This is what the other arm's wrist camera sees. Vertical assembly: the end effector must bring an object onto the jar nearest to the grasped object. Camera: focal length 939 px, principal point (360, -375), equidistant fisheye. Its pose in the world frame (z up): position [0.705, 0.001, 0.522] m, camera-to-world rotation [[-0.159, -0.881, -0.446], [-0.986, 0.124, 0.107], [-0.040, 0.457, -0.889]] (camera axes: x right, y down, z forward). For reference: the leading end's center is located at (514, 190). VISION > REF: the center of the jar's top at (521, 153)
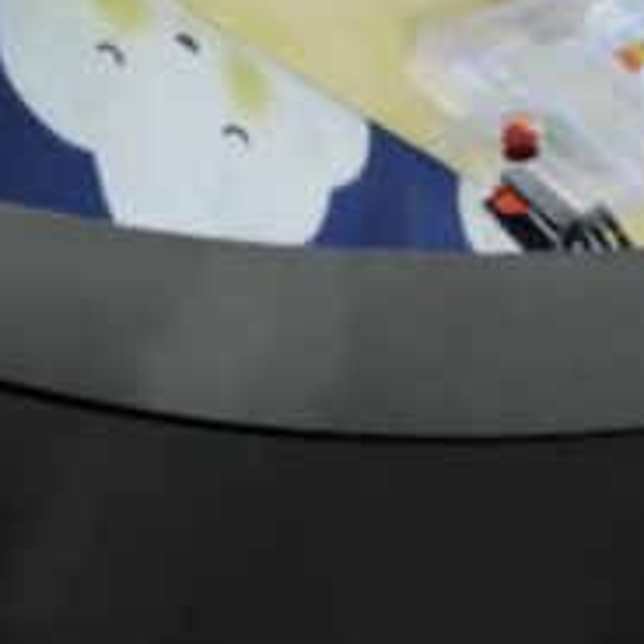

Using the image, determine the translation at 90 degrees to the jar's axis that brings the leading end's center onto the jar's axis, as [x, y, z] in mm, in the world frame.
[13.8, -6.8, 0.0]
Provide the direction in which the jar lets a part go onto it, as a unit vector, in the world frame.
[0.00, 0.00, -1.00]
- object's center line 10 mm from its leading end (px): (515, 201)
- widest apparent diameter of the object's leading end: 45 px
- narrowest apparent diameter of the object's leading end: 22 px
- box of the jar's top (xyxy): [502, 144, 539, 162]
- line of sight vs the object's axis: 59°
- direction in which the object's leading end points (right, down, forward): [0.03, -0.41, 0.91]
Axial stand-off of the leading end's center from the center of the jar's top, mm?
Can't tell exactly from this far: roughly 0 to 66 mm. A closer look would settle it.
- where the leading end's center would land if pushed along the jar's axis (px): (512, 162)
